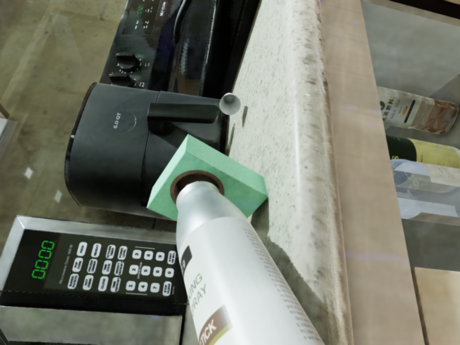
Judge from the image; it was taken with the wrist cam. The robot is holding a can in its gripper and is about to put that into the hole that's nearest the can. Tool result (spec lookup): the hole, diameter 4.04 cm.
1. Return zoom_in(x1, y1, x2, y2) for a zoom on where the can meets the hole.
zoom_in(30, 90, 280, 340)
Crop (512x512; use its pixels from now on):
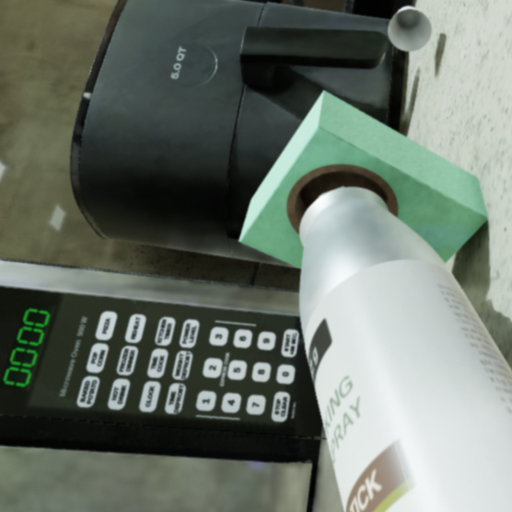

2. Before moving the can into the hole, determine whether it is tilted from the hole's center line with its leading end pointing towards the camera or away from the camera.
away

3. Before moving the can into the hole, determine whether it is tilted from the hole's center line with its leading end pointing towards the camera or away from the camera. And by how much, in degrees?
away, 5.4 deg

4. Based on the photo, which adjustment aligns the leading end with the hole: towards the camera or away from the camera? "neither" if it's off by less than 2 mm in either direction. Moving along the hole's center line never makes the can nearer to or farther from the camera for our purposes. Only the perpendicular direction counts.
away

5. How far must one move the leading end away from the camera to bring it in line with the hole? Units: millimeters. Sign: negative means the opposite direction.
+5

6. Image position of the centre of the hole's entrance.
(342, 210)

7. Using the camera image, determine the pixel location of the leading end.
(339, 212)

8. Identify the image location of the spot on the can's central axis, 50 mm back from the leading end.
(372, 292)

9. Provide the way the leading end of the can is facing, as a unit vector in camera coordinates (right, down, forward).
[-0.32, -0.48, 0.82]

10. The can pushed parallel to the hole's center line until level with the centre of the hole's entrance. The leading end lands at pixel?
(340, 200)
